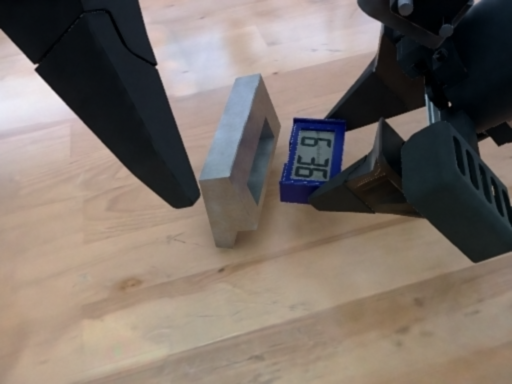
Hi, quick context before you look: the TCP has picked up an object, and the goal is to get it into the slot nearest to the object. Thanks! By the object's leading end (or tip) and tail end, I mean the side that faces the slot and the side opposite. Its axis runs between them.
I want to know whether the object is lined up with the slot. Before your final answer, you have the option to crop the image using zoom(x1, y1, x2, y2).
zoom(220, 60, 410, 250)
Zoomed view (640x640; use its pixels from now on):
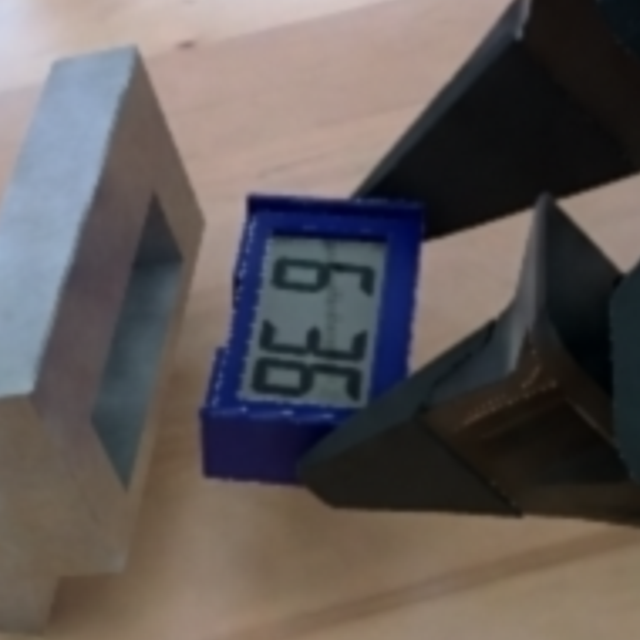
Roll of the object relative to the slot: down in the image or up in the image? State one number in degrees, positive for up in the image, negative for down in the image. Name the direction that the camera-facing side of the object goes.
1
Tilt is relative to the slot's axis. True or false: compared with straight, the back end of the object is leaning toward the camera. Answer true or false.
false
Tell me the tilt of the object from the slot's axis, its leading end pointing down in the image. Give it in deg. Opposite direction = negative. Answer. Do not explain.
-11
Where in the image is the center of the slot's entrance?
(141,334)
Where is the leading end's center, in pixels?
(225,329)
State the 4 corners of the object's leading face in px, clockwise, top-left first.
(246,190), (248,258), (201,480), (197,413)
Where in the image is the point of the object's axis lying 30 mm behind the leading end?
(388,340)
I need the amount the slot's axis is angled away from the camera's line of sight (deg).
69 degrees
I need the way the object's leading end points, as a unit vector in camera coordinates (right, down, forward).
[-0.98, -0.08, 0.18]
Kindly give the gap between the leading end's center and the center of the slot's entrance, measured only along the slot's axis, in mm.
16.0 mm
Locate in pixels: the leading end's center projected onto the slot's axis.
(221,323)
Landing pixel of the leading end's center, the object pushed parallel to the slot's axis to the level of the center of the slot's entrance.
(144,339)
